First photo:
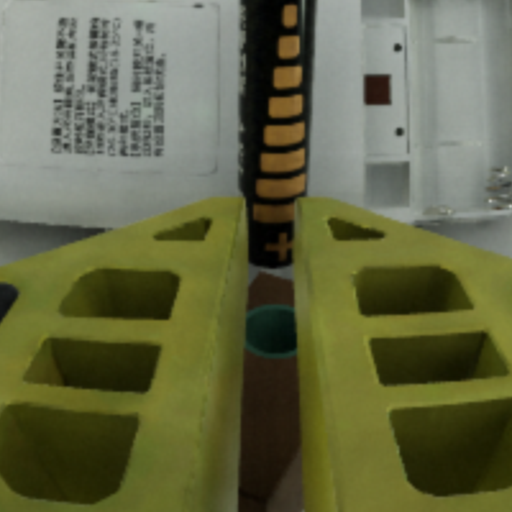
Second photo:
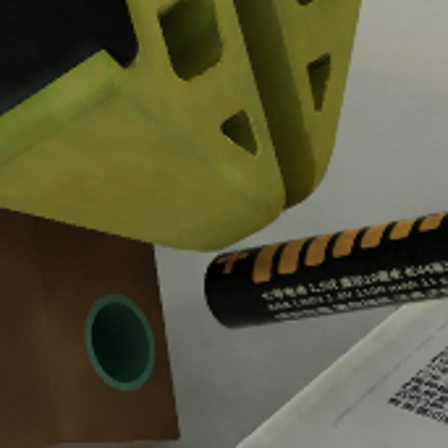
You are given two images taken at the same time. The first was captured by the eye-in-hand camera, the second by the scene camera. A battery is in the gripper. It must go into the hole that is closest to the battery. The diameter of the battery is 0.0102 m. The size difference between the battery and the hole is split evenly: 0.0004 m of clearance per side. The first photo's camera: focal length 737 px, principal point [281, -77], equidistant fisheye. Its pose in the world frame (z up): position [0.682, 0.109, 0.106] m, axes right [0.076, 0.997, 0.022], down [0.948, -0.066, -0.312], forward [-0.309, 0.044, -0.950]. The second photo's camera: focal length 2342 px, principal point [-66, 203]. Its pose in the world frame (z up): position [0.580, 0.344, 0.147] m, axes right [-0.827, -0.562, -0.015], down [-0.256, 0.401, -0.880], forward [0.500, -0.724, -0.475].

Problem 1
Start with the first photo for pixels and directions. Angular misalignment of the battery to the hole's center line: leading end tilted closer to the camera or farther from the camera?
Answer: Closer

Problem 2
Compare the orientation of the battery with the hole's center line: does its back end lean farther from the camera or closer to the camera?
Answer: Farther

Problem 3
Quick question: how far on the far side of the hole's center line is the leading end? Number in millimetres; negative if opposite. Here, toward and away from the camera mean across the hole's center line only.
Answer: -2.9

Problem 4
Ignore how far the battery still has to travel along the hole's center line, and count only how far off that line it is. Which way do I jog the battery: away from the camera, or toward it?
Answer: away
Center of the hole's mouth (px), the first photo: [276, 330]
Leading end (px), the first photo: [271, 256]
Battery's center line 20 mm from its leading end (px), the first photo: [274, 141]
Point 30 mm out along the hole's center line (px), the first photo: [277, 189]
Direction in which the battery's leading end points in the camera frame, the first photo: [-0.03, 0.98, 0.17]
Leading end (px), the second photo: [221, 292]
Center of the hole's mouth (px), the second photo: [120, 342]
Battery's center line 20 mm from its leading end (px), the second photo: [344, 271]
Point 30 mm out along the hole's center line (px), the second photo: [290, 299]
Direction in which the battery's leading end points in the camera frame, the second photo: [-0.67, 0.16, 0.72]
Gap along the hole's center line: 19.3 mm
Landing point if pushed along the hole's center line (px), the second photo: [115, 320]
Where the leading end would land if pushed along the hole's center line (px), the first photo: [270, 342]
